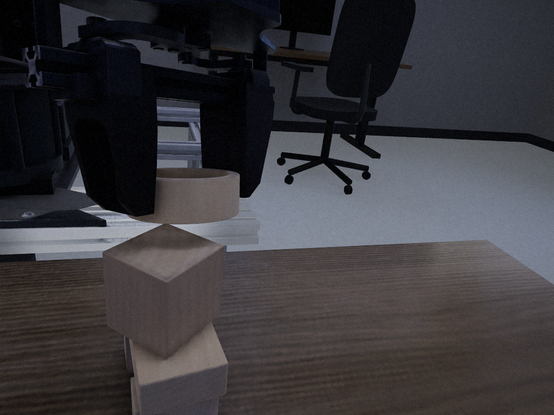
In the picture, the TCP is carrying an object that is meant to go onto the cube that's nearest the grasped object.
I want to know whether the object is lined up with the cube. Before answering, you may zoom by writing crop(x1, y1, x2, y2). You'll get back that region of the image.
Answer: crop(70, 100, 290, 320)
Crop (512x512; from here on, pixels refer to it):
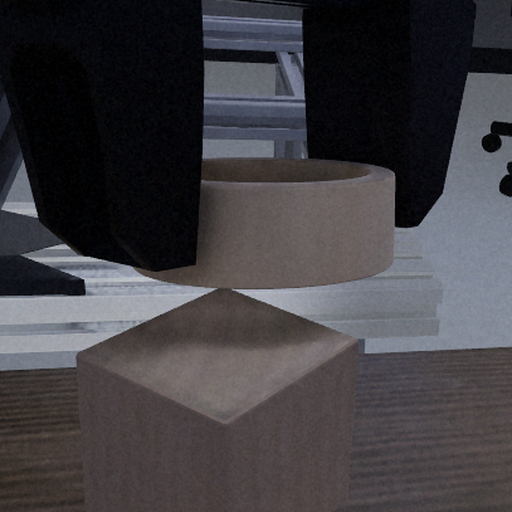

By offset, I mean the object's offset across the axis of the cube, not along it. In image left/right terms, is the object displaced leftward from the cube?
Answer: No

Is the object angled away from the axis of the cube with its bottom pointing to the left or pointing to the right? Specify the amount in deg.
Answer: Right, 1°

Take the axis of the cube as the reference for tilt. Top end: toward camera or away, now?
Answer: away

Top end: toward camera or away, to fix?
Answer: toward

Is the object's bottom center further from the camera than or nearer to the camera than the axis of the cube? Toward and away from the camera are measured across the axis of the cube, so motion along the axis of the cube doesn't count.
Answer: Further

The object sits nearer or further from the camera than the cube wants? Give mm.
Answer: Further, 18.2 mm.

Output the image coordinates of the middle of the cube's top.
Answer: [223, 344]

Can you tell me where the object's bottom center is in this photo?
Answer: [266, 260]

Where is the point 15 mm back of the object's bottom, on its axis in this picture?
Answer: [266, 170]

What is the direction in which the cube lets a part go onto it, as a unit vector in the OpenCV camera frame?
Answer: [-0.11, 0.91, 0.40]

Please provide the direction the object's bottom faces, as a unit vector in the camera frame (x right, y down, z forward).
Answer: [-0.03, 0.98, 0.19]

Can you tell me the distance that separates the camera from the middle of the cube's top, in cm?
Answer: 14.6 cm

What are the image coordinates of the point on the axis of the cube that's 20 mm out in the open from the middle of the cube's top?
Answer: [224, 220]

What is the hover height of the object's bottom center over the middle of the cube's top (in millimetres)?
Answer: 5.2 mm

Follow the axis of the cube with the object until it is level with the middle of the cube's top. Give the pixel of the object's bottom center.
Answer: [266, 288]

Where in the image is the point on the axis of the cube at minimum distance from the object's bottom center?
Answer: [223, 313]
